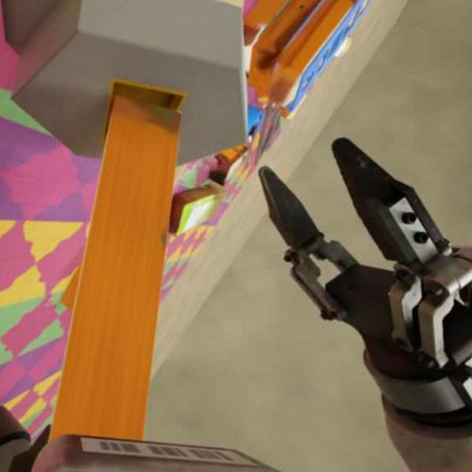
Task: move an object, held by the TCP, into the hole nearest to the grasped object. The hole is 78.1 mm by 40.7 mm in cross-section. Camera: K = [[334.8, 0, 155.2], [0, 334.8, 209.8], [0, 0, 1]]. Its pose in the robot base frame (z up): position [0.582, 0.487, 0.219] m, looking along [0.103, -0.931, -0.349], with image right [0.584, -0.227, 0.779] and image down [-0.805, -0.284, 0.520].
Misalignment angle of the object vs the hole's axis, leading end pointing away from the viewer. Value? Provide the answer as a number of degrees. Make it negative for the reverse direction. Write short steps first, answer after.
If it were straight, the object would be seen about 61° from end-on
It's seen about 60° from end-on
Its back end leans 61 - 60 = 1° toward the viewer, so its leading end points away from the viewer
Answer: 1

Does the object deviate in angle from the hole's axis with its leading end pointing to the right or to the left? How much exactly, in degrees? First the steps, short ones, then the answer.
Leading end at [137, 134]
50 mm back along its center line: [126, 204]
If it were straight, that would be at [130, 205]
The difference has a component of 4.9 px to the left
At about 1.6 px/mm, that's 4.9 / 1.6 = 3.1 mm
Its back end leans asin(3.1 / 50) = 4° that way, so its leading end points to the right
Answer: right, 4 degrees

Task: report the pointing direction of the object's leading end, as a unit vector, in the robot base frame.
[0.87, -0.04, -0.50]

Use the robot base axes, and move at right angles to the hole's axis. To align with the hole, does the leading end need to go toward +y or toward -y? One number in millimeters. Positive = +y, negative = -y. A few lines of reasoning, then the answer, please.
Move to the right ≈ -0.7 mm, along [0.51, -0.32, 0.80]
Move away from the viewer ≈ 0.1 mm, along [-0.18, -0.95, -0.27]
y: -0.7 × -0.32 + 0.1 × -0.95 = 0.1 mm
Answer: 0.1

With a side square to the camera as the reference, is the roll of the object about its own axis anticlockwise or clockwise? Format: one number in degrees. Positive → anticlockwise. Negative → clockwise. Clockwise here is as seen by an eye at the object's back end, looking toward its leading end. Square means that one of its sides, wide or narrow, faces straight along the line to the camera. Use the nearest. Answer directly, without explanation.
-6

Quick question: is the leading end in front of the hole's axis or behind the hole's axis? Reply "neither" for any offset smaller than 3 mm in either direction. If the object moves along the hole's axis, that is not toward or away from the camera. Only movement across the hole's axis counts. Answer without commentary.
neither

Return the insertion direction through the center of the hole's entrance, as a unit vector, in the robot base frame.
[0.84, 0.00, -0.54]

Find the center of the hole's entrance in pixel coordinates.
[137, 123]

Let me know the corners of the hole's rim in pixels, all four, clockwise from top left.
[114, 81], [184, 96], [153, 152], [102, 143]

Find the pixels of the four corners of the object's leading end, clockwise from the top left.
[115, 93], [182, 110], [152, 162], [103, 151]

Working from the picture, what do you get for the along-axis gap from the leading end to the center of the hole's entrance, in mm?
8.3 mm

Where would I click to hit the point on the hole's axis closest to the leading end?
[136, 134]
